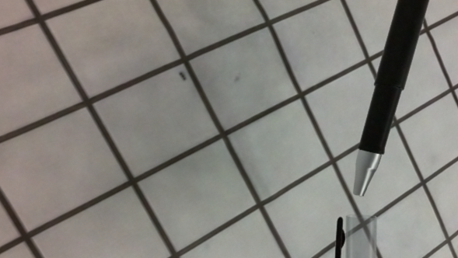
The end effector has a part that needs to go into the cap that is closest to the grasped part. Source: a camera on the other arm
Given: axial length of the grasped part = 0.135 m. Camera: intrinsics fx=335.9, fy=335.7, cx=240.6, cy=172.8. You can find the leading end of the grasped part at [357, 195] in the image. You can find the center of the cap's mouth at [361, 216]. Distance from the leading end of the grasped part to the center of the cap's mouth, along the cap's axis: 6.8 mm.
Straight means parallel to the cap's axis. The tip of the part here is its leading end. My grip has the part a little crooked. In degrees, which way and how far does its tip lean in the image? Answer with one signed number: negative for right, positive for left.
14°
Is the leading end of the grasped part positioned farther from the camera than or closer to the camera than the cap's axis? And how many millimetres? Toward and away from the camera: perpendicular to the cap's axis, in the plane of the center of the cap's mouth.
Hard to tell from this view: probably between 2.0 mm closer and 11.0 mm farther. I'd look again from closer, or from another side.
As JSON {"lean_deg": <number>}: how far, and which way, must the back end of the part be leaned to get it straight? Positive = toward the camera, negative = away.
{"lean_deg": -4}
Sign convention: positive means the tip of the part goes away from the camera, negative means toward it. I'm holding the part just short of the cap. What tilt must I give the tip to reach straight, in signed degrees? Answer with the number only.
-4
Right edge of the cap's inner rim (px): [375, 217]
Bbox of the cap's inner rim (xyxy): [346, 214, 375, 218]
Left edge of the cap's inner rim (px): [346, 215]
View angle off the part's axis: 83°
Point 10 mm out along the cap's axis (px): [361, 186]
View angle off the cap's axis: 84°
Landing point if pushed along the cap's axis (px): [357, 215]
